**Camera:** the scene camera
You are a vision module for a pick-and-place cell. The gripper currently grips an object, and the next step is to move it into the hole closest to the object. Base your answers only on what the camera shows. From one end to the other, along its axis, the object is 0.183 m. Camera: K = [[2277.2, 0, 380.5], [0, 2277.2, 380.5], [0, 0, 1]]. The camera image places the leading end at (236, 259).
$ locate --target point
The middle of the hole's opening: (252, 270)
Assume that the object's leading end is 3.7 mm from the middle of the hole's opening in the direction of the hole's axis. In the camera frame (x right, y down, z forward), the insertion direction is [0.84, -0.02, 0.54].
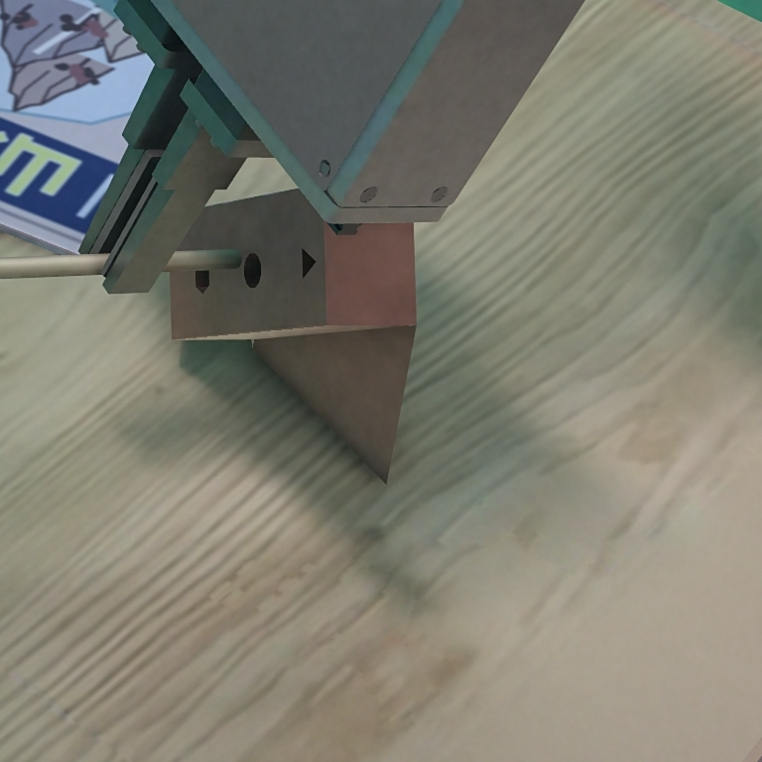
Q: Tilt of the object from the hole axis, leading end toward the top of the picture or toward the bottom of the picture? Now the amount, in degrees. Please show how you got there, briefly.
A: Leading end at (236, 259)
50 mm back along its center line: (111, 263)
If it were straight, that would be at (91, 257)
The difference has a component of 6.6 px toward the bottom of the picture
At about 3.34 px/mm, that's 6.6 / 3.34 = 2.0 mm
Its rear end leans asin(2.0 / 50) = 2° that way, so its leading end points toward the top of the picture
Answer: 2° up

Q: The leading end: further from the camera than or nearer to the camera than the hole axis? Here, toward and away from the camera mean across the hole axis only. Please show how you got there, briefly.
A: Leading end at (236, 259), hole at (252, 270)
Gap along the axis ≈ 3.7 mm
Pushed straight in, it lands at (247, 259)
Its miss has a component of 5.5 px further from the camera
Scale that way ≈ 1.55 px/mm
Offset = 5.5 / 1.55 = 3.5 mm
Answer: further

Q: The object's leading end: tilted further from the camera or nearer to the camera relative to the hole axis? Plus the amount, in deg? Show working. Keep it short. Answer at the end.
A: If it were straight, the object would be seen about 61° from end-on
It's seen about 48° from end-on
Its rear end leans 61 - 48 = 13° nearer to the camera, so its leading end points further from the camera
Answer: 13° further

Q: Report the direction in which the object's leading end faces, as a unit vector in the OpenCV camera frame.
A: [0.70, -0.07, 0.71]

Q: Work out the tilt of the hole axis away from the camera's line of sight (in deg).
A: 61

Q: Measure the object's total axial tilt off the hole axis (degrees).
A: 13

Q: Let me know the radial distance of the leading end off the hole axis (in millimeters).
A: 5.0
